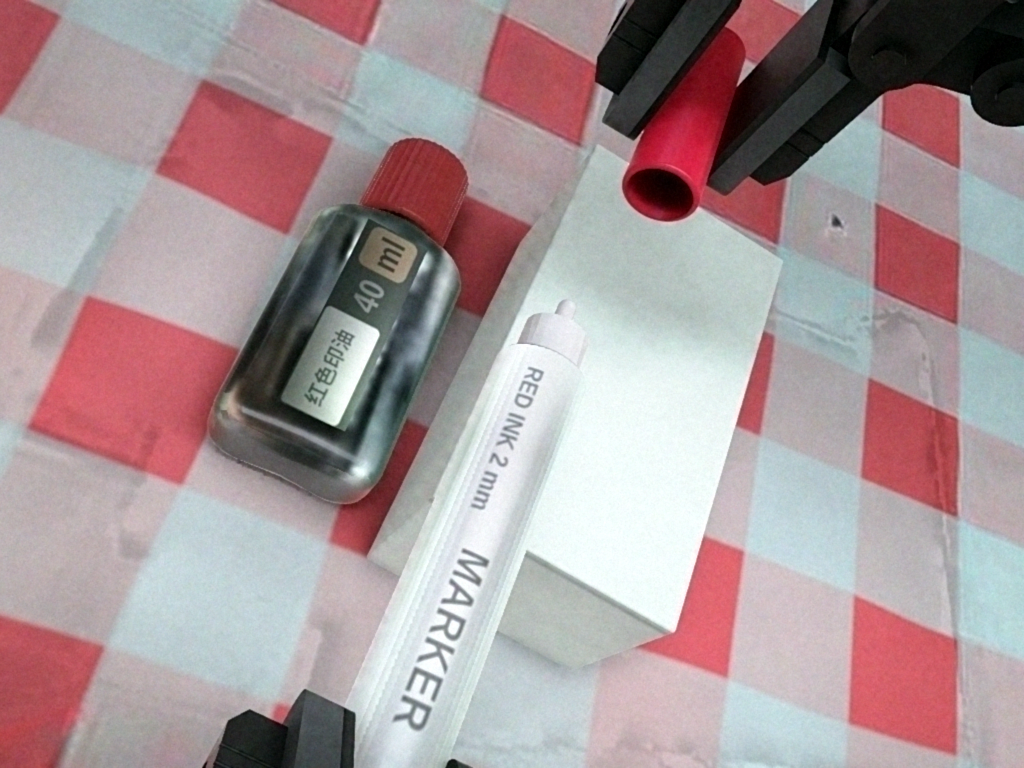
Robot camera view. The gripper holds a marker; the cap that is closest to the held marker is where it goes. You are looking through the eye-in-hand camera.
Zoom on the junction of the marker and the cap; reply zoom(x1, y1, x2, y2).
zoom(310, 160, 740, 590)
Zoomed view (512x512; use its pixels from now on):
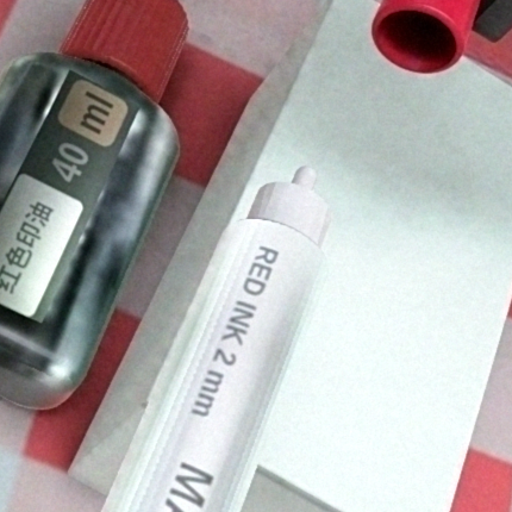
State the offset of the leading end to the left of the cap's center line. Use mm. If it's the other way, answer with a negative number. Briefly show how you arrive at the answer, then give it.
Leading end at (309, 168), cap at (416, 41)
Gap along the axis ≈ 27.1 mm
Pushed straight in, it lands at (366, 30)
Its miss has a component of 50.5 px to the left
Scale that way ≈ 6.85 px/mm
Offset = 50.5 / 6.85 = 7.4 mm
=> 7.4
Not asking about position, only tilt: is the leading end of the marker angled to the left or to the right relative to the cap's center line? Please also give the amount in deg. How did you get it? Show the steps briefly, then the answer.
Leading end at (309, 168)
50 mm back along its center line: (177, 495)
If it were straight, that would be at (175, 493)
The difference has a component of 2.4 px to the right
At about 8.7 px/mm, that's 2.4 / 8.7 = 0.3 mm
Its back end leans asin(0.3 / 50) = 0° that way
=> 0°
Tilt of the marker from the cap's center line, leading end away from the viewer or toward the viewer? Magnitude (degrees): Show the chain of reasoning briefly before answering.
Leading end at (309, 168)
50 mm back along its center line: (177, 495)
If it were straight, that would be at (175, 493)
The difference has a component of 1.8 px away from the viewer
At about 3.12 px/mm, that's 1.8 / 3.12 = 0.6 mm
Its back end leans asin(0.6 / 50) = 1° that way, so its leading end points toward the viewer
=> Toward, 1°
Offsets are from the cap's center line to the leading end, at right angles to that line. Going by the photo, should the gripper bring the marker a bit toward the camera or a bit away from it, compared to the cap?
A bit toward the camera, 1.6 mm.
